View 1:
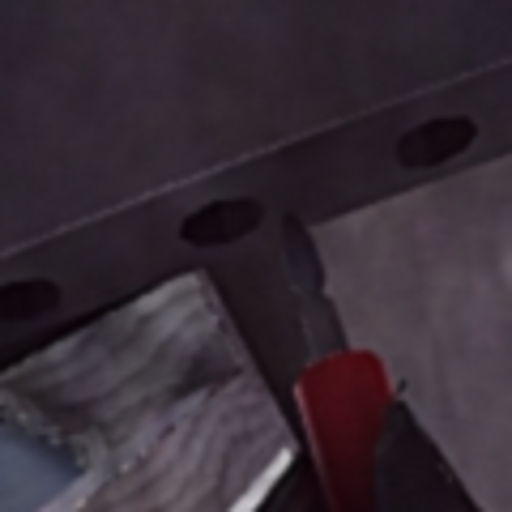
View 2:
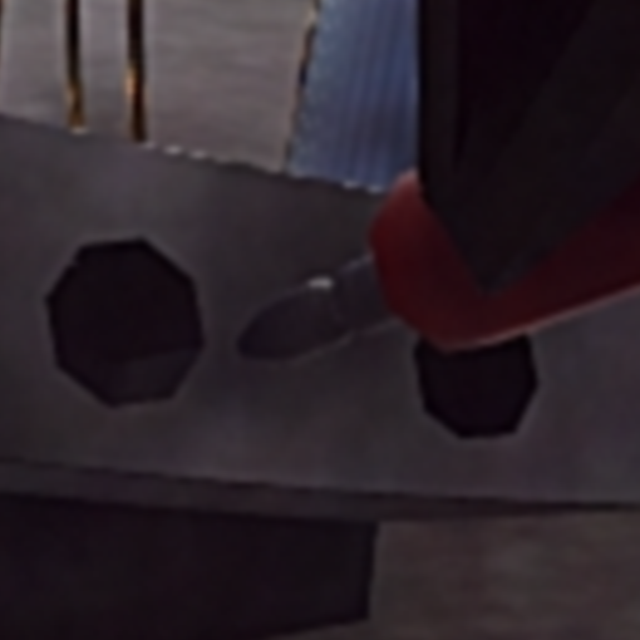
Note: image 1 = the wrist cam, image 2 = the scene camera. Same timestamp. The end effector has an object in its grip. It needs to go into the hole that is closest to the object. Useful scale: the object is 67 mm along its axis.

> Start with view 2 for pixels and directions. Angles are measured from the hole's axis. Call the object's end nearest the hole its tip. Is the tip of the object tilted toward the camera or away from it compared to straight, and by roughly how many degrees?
Toward the camera, 2°

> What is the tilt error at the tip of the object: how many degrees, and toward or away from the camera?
2° toward the camera

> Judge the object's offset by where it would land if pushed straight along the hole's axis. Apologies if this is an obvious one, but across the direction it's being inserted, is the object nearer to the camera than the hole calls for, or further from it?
further

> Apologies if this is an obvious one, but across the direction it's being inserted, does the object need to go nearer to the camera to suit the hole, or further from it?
nearer

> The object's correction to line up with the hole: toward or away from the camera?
Toward

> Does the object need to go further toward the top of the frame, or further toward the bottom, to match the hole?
Further toward the top

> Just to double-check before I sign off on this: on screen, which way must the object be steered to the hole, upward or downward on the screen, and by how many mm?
Upward, 4.6 mm

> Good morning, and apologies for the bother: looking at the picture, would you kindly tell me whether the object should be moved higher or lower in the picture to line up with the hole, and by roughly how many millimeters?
Higher, by 4.6 mm

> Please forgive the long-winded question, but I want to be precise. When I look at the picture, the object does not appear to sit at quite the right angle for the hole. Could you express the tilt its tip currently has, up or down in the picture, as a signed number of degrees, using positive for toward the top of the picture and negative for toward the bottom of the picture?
-6°

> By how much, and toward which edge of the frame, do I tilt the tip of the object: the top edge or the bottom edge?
6° toward the top edge
